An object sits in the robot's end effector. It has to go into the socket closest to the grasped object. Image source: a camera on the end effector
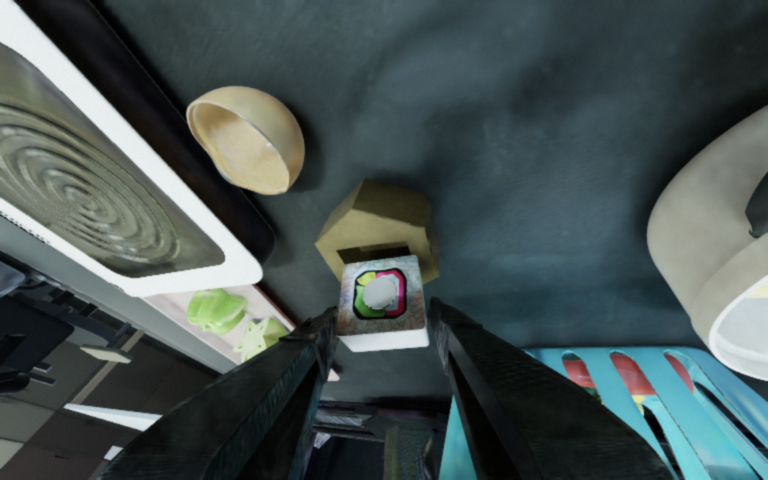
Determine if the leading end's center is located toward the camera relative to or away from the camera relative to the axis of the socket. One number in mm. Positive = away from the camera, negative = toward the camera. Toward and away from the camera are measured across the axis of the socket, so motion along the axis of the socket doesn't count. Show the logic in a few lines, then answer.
Leading end at (384, 271), socket at (376, 261)
Gap along the axis ≈ 4.1 mm
Pushed straight in, it lands at (385, 265)
Its miss has a component of 2.0 px away from the camera
Scale that way ≈ 1.24 px/mm
Offset = 2.0 / 1.24 = 1.6 mm
Answer: 1.6
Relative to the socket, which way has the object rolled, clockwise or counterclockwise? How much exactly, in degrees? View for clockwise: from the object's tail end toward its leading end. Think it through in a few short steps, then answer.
Across its leading end, its midline runs from (350, 275) to (419, 266)
Matched to the socket, that would run from (351, 277) to (418, 264)
So it's rolled about 7° clockwise
Answer: Clockwise, 7°
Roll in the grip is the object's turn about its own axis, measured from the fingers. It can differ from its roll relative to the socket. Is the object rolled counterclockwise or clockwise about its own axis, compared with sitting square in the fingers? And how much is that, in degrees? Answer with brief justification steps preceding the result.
Across its leading end, its midline runs from (350, 275) to (419, 266)
Square in the fingers, that would run from (349, 272) to (419, 269)
So it's rolled about 8° counterclockwise
Answer: Counterclockwise, 8°
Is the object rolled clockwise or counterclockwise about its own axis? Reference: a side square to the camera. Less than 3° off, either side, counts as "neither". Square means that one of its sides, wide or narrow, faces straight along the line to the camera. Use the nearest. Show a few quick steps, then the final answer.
Across its leading end, its midline runs from (350, 275) to (419, 266)
Square to the camera, that would run from (348, 271) to (419, 270)
So it's rolled about 12° counterclockwise
Answer: Counterclockwise
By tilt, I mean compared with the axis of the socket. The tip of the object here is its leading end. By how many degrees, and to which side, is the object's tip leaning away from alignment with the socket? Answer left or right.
11 degrees, left
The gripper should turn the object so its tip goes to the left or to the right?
So the tip goes to the right.
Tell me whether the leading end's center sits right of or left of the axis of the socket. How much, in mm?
Right, 4.9 mm
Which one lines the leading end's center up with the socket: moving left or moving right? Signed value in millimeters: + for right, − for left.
-4.9
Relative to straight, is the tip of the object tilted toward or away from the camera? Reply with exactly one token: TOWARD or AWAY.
TOWARD
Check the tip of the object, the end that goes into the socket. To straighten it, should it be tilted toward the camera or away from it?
Away from it
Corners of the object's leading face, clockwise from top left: (343, 264), (416, 254), (421, 277), (356, 285)
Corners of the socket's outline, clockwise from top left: (335, 249), (405, 240), (417, 272), (353, 278)
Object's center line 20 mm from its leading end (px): (384, 306)
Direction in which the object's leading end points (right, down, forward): [-0.01, -0.76, 0.65]
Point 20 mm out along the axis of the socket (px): (369, 291)
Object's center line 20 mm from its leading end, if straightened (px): (377, 303)
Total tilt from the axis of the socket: 12°
